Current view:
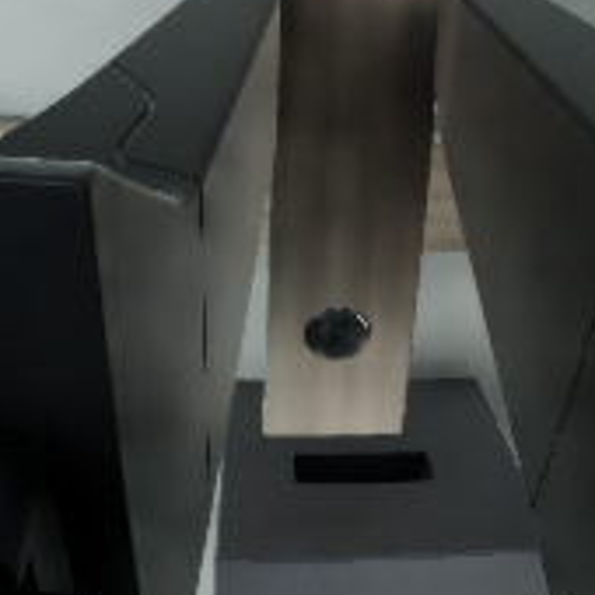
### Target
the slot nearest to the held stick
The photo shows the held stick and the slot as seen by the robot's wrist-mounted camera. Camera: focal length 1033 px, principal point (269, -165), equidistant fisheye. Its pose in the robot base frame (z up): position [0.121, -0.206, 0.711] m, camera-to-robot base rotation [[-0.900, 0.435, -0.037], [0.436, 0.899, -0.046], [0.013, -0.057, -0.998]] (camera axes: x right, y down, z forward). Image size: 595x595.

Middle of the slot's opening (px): (362, 468)
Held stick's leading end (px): (331, 420)
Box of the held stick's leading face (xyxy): [264, 403, 401, 436]
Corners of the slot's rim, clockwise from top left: (293, 453), (426, 451), (435, 481), (295, 484)
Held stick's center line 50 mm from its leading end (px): (353, 75)
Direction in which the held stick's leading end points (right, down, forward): [-0.02, 0.99, 0.17]
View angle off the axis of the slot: 58 degrees
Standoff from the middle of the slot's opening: 13 mm
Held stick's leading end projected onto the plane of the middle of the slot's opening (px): (327, 498)

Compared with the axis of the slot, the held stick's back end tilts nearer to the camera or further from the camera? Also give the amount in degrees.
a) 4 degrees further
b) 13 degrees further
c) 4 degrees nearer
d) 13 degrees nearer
d

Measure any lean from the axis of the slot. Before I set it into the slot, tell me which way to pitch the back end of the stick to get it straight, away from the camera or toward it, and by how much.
Away from the camera by 13°

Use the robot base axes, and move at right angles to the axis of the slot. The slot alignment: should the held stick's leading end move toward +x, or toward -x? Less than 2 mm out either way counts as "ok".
-x

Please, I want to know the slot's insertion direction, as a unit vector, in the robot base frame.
[0.46, 0.89, 0.00]

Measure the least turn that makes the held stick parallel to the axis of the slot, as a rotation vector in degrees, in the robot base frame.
[12, -6, 0]

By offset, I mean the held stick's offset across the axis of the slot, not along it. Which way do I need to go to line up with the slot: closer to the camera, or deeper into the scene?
Deeper into the scene.

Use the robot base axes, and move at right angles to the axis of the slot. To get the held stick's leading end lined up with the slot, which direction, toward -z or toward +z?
-z

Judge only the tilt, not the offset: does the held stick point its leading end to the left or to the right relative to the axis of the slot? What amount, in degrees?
Left, 1 degree

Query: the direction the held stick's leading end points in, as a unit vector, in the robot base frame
[0.44, 0.87, -0.23]
